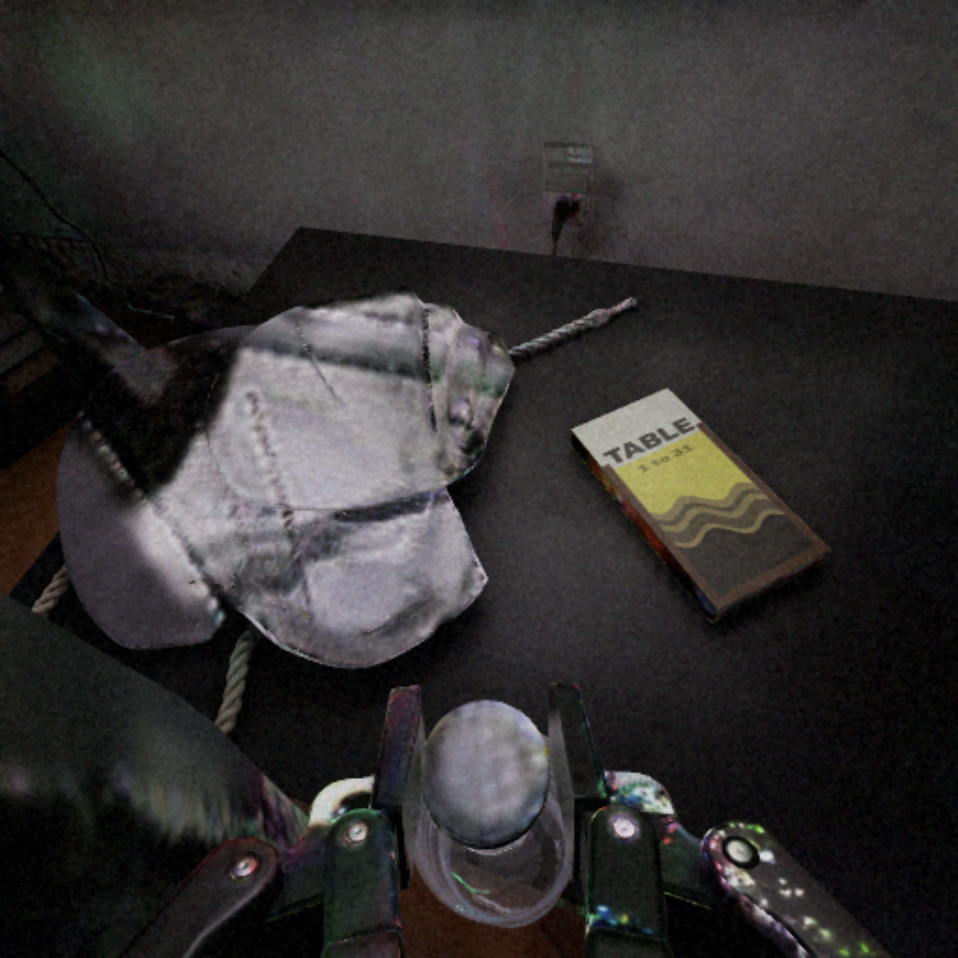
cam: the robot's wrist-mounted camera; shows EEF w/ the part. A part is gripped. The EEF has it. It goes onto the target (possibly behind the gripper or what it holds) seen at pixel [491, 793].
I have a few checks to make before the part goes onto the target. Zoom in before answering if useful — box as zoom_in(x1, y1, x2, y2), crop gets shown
zoom_in(290, 638, 610, 958)
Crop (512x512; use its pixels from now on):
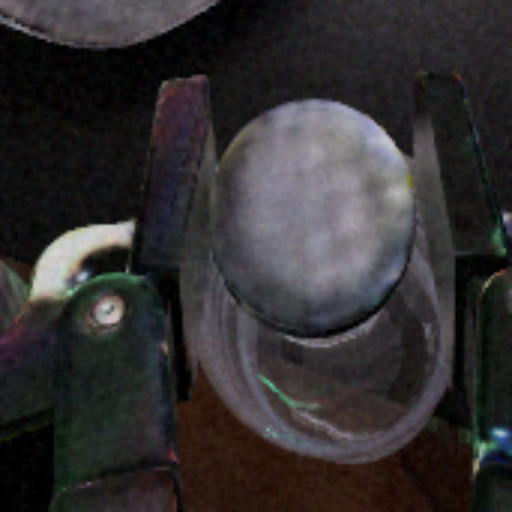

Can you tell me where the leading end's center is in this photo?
(312, 218)

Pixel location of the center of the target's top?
(321, 249)

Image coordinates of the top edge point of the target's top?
(320, 148)

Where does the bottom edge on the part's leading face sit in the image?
(312, 338)

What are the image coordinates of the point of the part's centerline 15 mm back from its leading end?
(311, 210)

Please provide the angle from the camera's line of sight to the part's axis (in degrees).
4 deg

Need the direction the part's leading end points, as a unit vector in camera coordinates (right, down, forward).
[0.02, 0.49, 0.87]

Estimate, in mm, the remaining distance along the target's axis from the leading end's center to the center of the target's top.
Hard to tell from nearly end-on: about 34 to 56 mm. A look from the side would settle it.

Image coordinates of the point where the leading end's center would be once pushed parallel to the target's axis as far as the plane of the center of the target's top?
(326, 267)

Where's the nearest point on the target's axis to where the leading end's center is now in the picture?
(306, 197)

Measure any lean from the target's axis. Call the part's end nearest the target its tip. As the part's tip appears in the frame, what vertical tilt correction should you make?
Tip tilted down

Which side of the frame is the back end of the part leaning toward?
Right

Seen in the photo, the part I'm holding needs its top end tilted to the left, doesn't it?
Yes

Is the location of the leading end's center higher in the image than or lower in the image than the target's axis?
Lower

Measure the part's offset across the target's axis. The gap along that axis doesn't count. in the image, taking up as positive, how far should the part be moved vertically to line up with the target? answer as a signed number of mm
+3.1 mm

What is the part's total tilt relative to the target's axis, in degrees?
9 deg
